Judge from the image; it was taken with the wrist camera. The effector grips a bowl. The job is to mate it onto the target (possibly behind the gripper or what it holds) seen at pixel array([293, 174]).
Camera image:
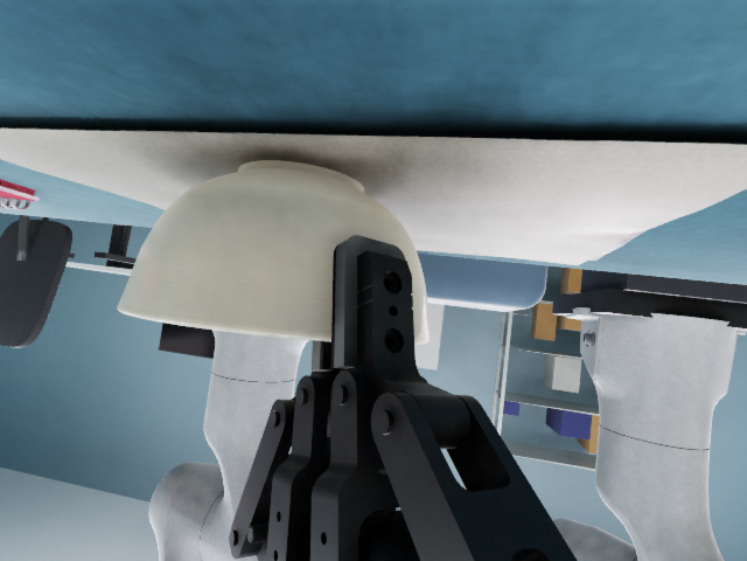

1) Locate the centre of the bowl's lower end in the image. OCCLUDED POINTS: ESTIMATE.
(302, 182)
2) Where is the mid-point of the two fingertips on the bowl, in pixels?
(361, 272)
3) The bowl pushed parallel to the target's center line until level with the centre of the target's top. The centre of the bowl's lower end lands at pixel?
(303, 179)
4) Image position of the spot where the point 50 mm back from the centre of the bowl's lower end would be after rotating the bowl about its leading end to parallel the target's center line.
(285, 303)
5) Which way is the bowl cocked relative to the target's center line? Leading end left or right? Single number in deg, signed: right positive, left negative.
-1
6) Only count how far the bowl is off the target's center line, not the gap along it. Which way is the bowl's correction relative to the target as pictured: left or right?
Left
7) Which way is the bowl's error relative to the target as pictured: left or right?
Right
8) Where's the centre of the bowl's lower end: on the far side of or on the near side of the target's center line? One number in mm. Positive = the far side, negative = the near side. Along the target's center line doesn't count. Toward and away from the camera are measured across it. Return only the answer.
5
